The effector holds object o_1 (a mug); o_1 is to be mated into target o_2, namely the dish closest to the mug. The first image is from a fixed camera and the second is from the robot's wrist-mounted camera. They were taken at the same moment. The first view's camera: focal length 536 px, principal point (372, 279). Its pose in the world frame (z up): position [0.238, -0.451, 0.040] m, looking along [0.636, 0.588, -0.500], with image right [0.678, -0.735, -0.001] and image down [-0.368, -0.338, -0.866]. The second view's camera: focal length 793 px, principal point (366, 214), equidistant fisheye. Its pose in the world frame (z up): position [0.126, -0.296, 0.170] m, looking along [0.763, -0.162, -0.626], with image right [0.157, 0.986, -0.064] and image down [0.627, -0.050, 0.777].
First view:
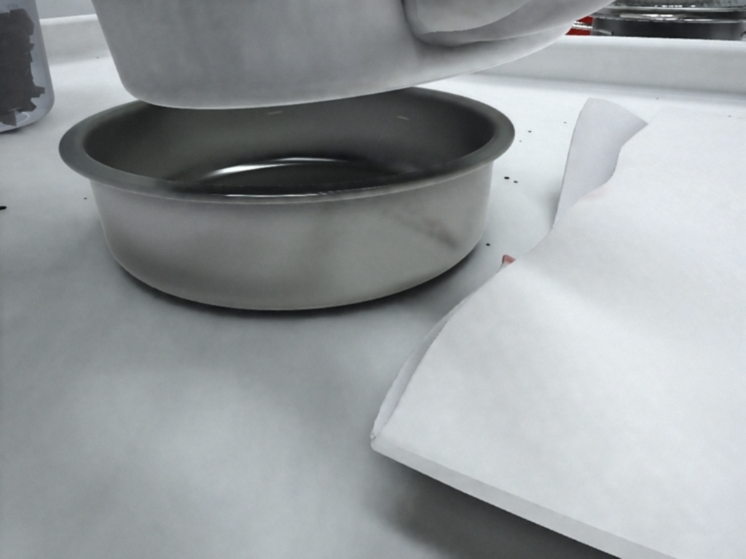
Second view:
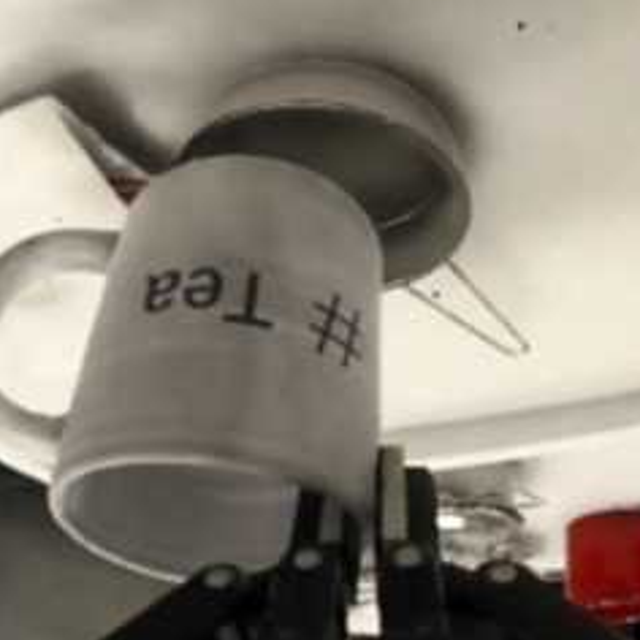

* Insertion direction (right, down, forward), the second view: [0.06, -0.78, 0.63]
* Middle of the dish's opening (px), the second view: (318, 214)
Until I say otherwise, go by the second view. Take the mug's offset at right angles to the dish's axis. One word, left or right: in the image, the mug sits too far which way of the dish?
left
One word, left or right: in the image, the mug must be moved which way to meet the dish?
right
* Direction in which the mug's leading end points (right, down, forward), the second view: [0.01, -0.69, 0.72]
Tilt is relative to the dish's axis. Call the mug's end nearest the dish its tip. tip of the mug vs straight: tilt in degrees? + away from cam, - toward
+7.6°
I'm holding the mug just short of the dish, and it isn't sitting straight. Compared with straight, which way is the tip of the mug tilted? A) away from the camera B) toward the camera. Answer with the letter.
A
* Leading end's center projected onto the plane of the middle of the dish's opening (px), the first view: (349, 134)
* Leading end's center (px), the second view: (250, 252)
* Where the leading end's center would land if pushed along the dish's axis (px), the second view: (258, 212)
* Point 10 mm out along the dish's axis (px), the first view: (293, 71)
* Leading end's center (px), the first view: (348, 49)
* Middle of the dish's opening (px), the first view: (296, 117)
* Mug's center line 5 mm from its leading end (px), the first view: (343, 20)
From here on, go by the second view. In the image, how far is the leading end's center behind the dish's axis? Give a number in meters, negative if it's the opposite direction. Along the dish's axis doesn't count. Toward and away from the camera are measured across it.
0.004
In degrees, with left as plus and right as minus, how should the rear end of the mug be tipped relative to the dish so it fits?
+1.6°
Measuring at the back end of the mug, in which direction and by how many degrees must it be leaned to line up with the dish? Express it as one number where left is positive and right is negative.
+1.6°
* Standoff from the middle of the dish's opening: 0.016 m
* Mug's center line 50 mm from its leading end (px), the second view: (231, 385)
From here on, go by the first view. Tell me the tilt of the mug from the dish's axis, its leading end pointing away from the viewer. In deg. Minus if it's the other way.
1.4
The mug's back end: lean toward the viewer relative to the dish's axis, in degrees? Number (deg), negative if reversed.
1.4
